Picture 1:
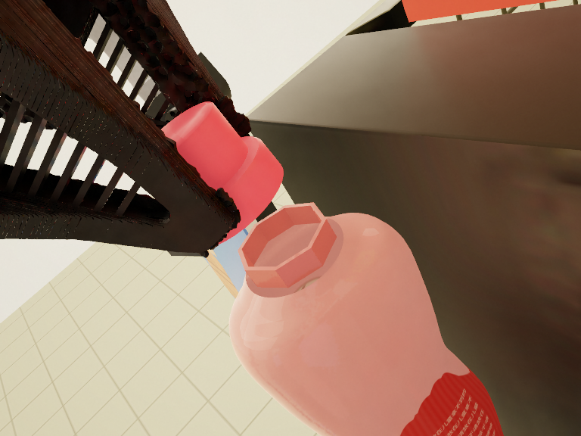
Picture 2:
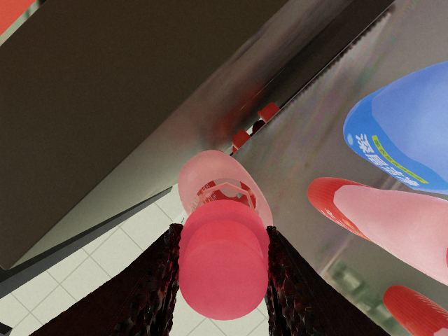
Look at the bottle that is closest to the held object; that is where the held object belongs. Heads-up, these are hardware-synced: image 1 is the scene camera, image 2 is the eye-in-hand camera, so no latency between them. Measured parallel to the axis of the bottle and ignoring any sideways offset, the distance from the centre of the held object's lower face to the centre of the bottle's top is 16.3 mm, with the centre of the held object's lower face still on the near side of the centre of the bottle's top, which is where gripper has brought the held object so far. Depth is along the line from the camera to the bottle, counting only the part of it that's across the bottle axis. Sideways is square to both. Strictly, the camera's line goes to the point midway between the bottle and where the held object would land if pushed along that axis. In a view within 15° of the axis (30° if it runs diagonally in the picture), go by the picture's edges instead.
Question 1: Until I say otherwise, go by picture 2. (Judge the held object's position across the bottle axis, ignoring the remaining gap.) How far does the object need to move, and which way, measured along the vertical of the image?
7 mm toward the top
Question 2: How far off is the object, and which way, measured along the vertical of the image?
7 mm toward the bottom
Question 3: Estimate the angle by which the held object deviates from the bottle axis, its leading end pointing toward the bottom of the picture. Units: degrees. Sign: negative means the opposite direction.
-7
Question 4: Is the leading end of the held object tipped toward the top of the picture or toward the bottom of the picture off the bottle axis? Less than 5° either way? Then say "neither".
up
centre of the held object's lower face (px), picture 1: (232, 203)
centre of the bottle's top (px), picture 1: (280, 234)
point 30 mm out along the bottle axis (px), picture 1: (229, 157)
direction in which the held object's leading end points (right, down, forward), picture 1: [0.55, 0.68, 0.48]
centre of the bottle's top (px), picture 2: (225, 215)
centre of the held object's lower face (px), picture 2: (224, 242)
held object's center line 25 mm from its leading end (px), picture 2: (223, 278)
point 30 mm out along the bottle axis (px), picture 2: (225, 234)
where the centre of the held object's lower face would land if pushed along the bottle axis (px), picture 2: (224, 230)
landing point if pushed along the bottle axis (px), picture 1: (259, 241)
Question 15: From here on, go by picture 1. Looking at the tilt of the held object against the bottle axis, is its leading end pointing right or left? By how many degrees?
right, 6°
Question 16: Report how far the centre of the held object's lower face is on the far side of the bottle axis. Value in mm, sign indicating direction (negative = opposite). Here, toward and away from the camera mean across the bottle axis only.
+4
